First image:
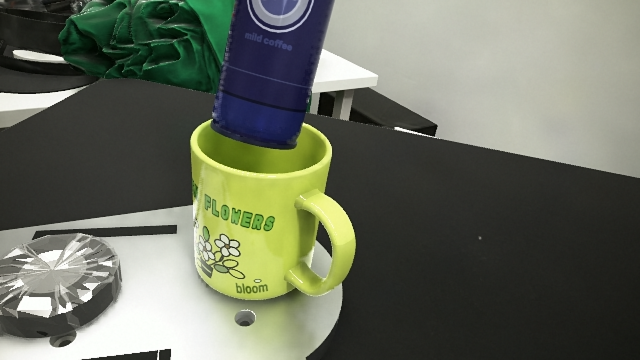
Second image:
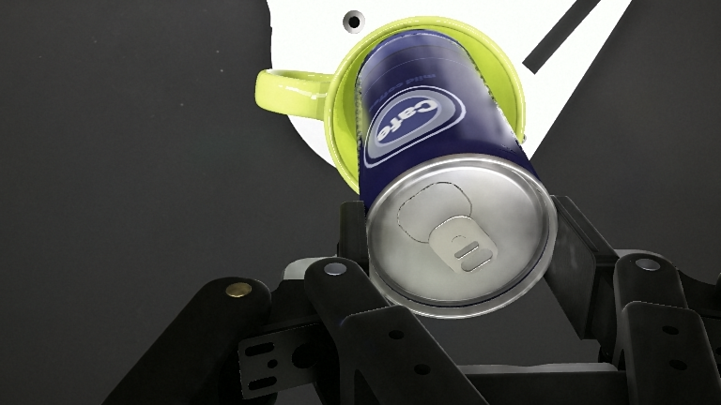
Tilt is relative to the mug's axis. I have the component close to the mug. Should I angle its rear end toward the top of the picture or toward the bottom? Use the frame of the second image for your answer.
Top
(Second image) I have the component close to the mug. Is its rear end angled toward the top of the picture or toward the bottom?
Bottom
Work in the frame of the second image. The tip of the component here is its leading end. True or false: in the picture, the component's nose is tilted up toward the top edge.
True
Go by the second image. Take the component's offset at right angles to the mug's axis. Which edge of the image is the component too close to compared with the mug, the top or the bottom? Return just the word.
top
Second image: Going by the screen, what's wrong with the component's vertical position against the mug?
It's high
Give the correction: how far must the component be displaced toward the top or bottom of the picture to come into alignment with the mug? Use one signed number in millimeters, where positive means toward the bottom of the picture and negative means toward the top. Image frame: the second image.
+13.5 mm
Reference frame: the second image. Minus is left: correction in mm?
4.4 mm
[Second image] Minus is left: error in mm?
-4.4 mm
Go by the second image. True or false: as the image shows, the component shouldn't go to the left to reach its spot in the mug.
True
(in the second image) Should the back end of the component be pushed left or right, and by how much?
Left, 3°
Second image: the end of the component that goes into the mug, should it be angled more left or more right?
right
